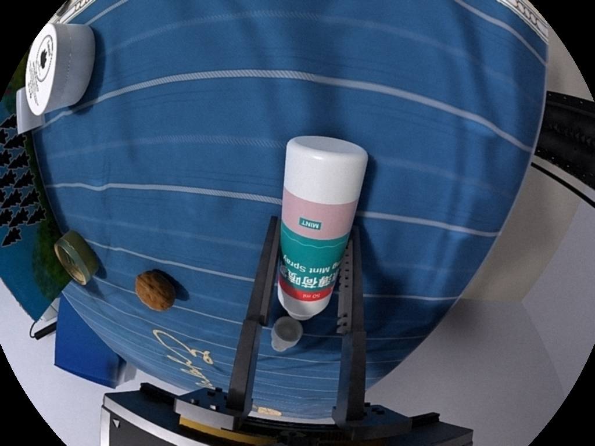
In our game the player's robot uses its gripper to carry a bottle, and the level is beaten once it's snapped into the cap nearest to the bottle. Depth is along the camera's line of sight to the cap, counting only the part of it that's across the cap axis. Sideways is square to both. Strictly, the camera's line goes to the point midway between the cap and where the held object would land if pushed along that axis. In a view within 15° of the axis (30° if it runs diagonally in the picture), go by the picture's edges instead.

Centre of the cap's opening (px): (288, 328)
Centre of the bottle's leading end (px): (301, 307)
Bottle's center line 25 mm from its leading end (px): (305, 285)
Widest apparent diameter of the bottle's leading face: 29 px
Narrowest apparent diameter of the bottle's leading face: 23 px
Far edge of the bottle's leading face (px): (306, 297)
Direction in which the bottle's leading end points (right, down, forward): [-0.09, 0.83, 0.55]
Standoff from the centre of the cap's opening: 35 mm
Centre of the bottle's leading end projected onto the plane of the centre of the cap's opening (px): (288, 330)

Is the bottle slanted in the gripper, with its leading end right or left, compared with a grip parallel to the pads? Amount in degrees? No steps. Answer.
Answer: 0°
